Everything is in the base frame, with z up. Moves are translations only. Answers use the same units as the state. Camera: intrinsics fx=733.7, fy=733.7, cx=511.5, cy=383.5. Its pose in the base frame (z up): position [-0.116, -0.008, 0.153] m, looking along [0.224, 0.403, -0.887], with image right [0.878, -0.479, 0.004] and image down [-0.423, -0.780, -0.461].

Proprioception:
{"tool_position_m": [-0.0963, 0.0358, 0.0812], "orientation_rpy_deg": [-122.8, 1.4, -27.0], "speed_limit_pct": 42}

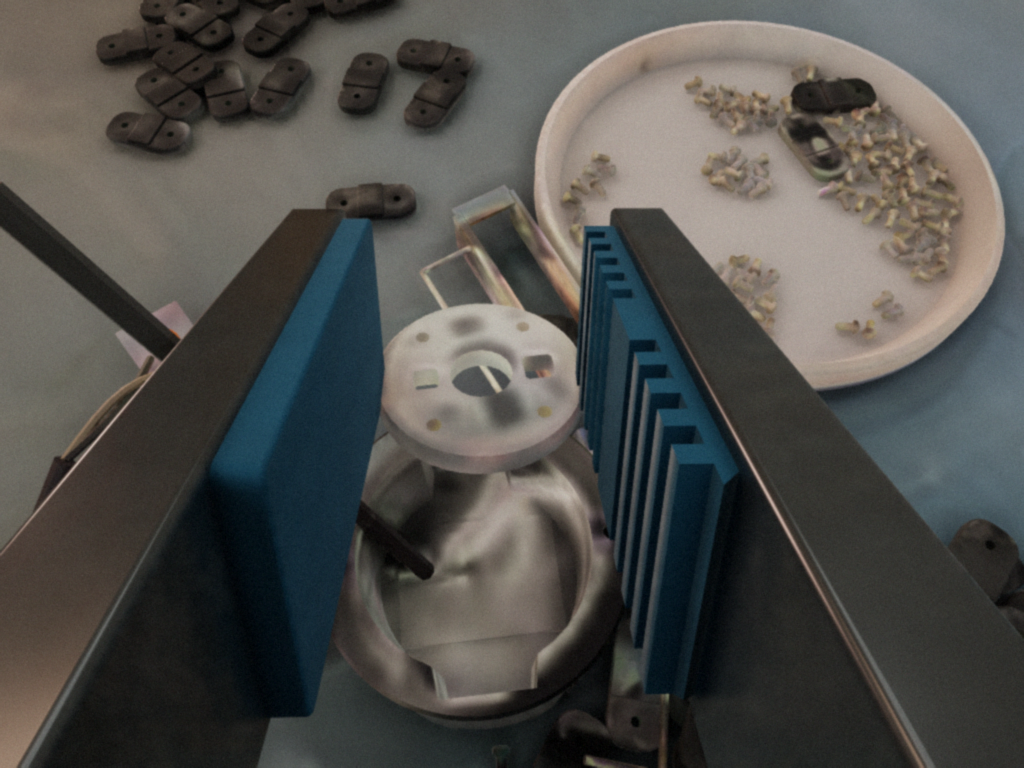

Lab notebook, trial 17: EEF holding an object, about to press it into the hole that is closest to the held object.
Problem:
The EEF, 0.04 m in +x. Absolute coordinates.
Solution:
[-0.0563, 0.0358, 0.0812]
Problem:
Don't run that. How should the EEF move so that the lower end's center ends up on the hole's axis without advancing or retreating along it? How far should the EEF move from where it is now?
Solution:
[-0.0069, -0.0082, 0.0000]
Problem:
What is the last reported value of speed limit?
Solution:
42%
